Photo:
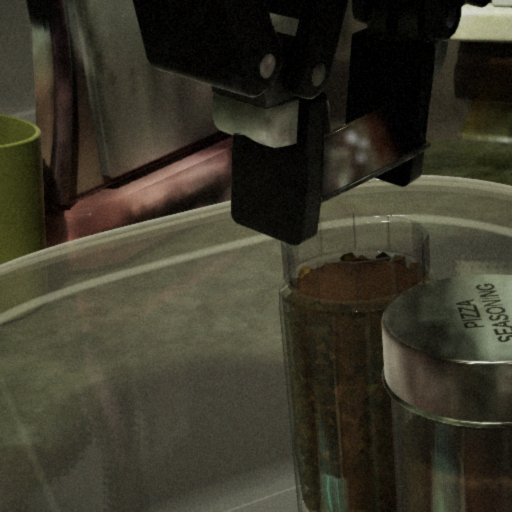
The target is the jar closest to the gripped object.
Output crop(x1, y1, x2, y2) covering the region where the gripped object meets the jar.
crop(220, 30, 480, 290)
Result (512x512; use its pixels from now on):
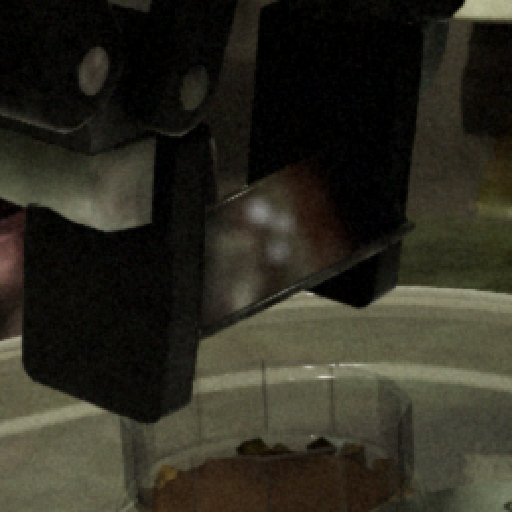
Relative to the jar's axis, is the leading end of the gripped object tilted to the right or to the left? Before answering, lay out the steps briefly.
Leading end at x=257, y=307
10 mm back along its center line: x=224, y=237
If it were straight, that would be at x=252, y=232
The difference has a component of 28.9 px to the left
At about 7.9 px/mm, that's 28.9 / 7.9 = 3.7 mm
Its top leans asin(3.7 / 10) = 22° that way, so its leading end points to the right
Answer: Right
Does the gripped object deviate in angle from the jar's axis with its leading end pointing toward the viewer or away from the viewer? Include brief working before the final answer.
If it were straight, the gripped object would be seen about 72° from end-on
It's seen about 88° from end-on
Its top leans 88 - 72 = 16° away from the viewer, so its leading end points toward the viewer
Answer: Toward
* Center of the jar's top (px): x=264, y=405
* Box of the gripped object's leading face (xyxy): [100, 231, 417, 383]
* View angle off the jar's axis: 69 degrees
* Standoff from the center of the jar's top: 13.4 mm
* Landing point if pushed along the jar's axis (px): x=264, y=405
